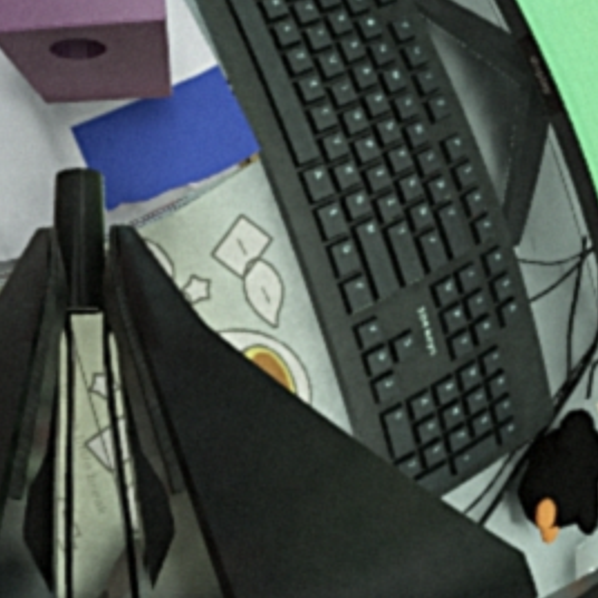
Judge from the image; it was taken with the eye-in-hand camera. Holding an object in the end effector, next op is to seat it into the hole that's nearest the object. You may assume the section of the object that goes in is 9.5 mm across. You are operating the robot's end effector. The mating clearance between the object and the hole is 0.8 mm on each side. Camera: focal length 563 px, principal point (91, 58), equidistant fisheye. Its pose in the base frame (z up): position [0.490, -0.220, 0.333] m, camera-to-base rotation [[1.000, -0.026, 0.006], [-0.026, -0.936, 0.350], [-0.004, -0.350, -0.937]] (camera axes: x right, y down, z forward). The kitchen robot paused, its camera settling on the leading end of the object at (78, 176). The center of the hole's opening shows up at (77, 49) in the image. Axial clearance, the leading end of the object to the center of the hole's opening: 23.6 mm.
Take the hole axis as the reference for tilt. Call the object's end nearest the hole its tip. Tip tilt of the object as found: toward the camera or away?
As found, the tip is tilted 12° away from the camera.
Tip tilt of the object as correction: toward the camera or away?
As correction, the tip should be tilted 12° toward the camera.
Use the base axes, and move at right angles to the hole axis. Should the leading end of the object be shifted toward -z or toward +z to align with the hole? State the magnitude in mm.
4.2 mm +z
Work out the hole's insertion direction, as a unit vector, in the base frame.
[0.01, 1.00, 0.00]
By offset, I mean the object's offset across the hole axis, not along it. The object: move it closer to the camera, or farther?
Closer
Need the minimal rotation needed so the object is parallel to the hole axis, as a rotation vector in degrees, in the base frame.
[12, 0, 0]
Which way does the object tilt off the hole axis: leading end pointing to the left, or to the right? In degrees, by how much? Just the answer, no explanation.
0°
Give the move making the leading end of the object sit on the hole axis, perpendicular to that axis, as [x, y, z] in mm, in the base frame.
[0.1, 0.0, 4.2]
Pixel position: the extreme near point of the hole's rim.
(77, 38)
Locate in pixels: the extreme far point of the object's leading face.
(78, 184)
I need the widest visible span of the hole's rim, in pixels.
58
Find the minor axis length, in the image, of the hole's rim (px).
21
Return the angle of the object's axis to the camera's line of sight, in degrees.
70
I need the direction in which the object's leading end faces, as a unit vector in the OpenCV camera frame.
[-0.01, -0.84, 0.54]
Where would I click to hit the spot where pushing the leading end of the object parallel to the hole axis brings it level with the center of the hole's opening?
(78, 57)
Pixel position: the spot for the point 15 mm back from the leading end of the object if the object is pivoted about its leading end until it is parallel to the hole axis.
(79, 256)
